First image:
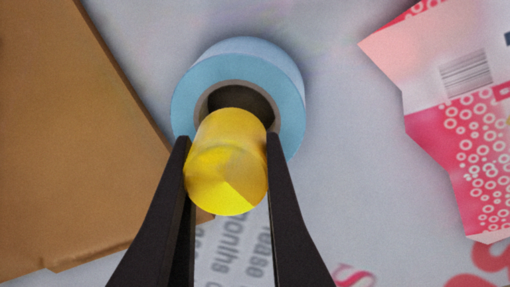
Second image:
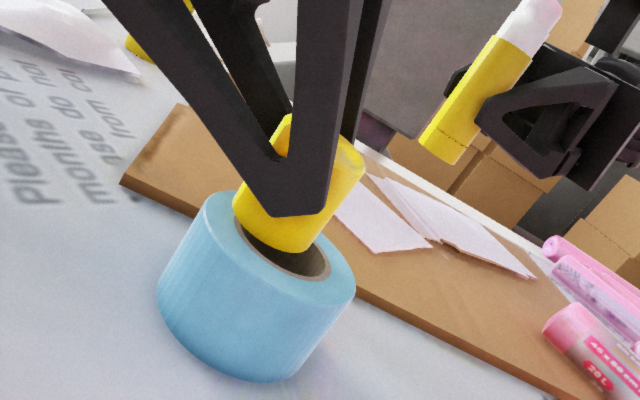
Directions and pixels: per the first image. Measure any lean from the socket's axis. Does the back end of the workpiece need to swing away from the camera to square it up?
Yes
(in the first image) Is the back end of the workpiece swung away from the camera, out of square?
No
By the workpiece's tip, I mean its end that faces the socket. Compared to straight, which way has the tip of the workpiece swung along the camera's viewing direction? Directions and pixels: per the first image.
Away from the camera
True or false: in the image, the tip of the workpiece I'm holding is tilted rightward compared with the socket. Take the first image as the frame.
False
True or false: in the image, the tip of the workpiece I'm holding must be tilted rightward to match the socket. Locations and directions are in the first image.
True
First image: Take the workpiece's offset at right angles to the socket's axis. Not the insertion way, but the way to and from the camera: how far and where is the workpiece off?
6.7 mm too far from the camera
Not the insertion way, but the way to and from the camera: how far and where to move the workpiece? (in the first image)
6.7 mm closer to the camera
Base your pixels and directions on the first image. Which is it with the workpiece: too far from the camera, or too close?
Too far from the camera, 6.7 mm.
